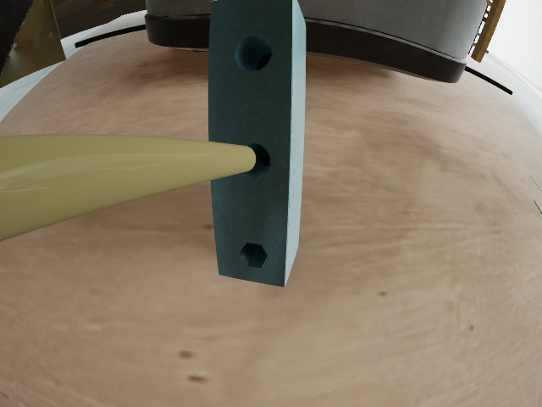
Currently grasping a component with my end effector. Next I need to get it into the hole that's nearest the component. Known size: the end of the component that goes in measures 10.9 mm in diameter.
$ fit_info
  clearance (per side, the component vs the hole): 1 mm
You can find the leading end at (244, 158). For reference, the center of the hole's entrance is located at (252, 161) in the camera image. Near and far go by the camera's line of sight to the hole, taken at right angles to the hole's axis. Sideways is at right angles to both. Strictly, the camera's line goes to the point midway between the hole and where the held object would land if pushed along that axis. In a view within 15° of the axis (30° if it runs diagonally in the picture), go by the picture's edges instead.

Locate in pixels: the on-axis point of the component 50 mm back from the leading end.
(93, 172)
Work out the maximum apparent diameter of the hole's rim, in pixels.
37 px
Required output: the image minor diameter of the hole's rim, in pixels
34 px
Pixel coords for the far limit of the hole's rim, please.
(236, 168)
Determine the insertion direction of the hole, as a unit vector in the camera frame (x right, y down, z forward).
[0.25, -0.33, 0.91]
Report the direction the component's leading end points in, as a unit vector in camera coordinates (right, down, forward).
[0.43, -0.18, 0.88]
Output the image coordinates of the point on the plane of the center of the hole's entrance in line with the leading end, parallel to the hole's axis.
(250, 156)
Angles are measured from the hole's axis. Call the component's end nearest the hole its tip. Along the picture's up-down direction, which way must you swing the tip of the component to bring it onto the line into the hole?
Upward
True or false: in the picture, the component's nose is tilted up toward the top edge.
False
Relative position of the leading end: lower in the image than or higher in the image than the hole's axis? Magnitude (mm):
higher, 1.9 mm
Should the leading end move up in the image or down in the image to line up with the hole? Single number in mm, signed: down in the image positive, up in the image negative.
+1.9
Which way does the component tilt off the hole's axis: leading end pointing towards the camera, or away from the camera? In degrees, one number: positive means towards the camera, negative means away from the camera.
+7
